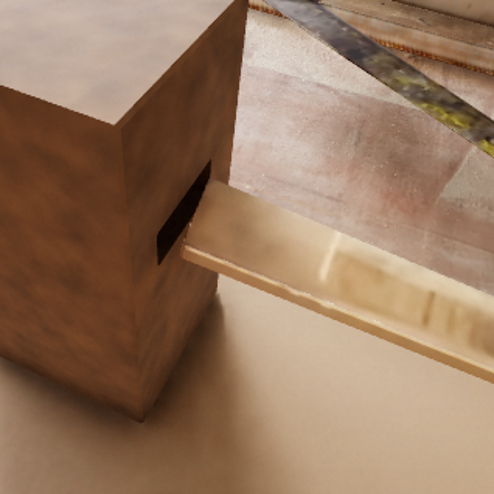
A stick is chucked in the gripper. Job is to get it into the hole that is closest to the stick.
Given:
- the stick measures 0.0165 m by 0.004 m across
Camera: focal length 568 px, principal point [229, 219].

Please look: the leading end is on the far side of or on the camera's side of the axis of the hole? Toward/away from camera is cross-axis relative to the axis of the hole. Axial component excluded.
camera's side
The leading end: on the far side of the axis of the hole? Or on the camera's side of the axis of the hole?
camera's side
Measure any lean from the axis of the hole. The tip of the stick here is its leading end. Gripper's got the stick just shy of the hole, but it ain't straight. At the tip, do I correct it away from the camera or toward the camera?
Away
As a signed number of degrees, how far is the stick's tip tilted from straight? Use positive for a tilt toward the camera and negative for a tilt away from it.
+7°
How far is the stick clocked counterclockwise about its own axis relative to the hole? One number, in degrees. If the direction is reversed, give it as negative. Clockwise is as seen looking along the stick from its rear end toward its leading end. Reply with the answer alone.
1
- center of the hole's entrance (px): [185, 210]
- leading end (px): [191, 213]
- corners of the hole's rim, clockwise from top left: [211, 157], [209, 191], [157, 268], [156, 234]
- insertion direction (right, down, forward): [-0.91, -0.34, 0.21]
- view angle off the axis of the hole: 73°
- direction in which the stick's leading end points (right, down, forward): [-0.93, -0.37, 0.09]
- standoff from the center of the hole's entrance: 2 mm
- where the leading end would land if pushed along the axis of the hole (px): [181, 209]
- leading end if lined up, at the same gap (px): [195, 214]
